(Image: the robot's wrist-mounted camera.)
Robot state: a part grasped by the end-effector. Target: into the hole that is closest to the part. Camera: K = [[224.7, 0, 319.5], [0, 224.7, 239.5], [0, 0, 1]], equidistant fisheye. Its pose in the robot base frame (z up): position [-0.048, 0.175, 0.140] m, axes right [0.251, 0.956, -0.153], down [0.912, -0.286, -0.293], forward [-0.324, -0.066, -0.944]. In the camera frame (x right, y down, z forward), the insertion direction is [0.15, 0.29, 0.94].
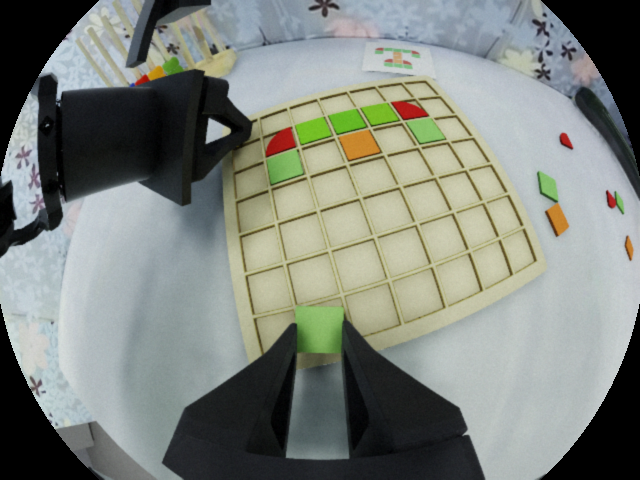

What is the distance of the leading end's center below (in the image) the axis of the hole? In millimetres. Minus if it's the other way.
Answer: 2
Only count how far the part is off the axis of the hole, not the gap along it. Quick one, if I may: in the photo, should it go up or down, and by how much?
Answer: Up, 2 mm
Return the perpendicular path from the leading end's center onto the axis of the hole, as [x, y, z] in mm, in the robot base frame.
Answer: [-1.4, 1.2, 0.0]
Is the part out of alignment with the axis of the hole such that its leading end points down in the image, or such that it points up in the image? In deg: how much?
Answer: Unclear from this view: somewhere between 18 deg up and 18 deg down. A closer look or another angle would help.
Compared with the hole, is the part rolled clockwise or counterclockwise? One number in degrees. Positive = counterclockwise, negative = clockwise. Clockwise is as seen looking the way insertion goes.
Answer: -16
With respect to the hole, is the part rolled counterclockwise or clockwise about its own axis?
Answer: clockwise
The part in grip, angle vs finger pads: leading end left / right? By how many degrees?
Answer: Can't tell exactly from this view: somewhere between 17 deg left and 15 deg right. A closer look or another angle would help.
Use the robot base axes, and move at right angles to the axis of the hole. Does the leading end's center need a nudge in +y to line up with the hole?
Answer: yes
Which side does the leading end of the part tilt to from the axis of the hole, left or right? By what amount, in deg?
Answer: Unclear from this view: probably between 23 deg left and 13 deg right. I'd look again from closer, or from another side.
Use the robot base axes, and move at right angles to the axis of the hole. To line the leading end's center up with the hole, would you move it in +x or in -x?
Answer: -x
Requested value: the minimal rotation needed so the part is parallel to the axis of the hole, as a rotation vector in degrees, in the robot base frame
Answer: [4, -5, 0]
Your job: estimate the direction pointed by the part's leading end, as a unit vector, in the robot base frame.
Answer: [-0.09, -0.08, -0.99]
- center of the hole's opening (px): (324, 324)
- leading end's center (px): (319, 329)
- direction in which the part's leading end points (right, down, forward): [0.06, 0.23, 0.97]
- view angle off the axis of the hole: 9 deg
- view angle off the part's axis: 10 deg
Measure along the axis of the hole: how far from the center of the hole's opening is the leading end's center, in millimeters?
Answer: Unclear when looking along the axis: probably 0 to 14 mm. A look from the side would settle it.
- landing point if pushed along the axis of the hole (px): (322, 327)
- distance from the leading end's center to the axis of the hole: 2 mm
